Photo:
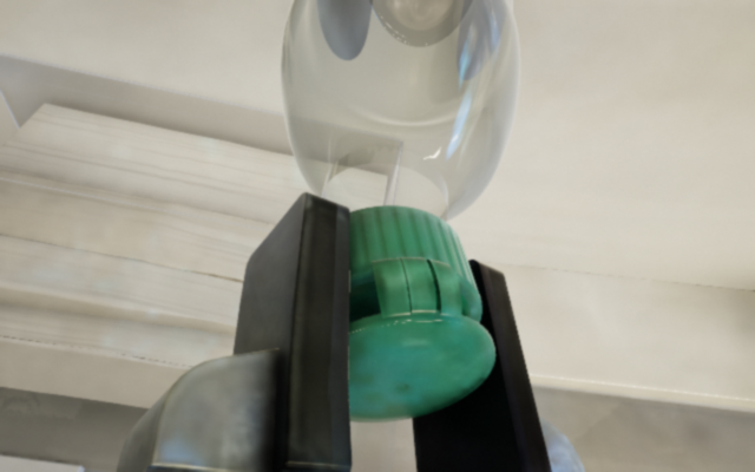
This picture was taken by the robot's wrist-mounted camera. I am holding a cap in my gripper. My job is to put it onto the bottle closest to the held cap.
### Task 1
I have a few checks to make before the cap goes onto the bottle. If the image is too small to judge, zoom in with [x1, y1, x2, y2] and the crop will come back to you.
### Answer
[210, 42, 640, 472]
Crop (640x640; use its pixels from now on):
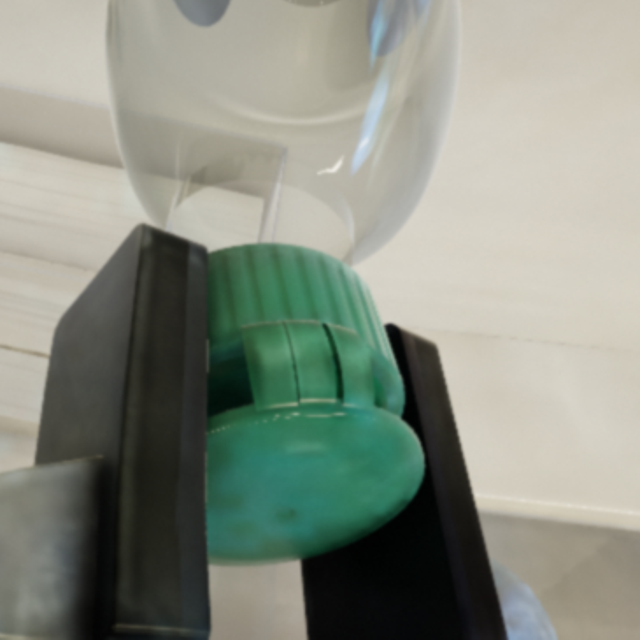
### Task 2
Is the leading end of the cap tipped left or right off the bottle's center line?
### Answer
left
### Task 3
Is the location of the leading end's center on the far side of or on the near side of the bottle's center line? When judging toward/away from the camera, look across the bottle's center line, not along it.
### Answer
far side
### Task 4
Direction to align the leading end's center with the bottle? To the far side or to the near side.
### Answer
near side
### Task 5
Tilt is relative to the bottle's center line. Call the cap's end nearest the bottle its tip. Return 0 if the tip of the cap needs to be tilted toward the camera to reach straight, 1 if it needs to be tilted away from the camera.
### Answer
0
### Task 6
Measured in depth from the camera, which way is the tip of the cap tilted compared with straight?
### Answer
Away from the camera
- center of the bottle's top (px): (261, 227)
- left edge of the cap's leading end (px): (120, 344)
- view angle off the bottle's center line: 45°
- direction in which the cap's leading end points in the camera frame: [-0.14, -0.70, 0.70]
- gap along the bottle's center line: 15.4 mm
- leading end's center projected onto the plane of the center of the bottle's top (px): (263, 243)
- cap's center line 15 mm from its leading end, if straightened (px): (234, 457)
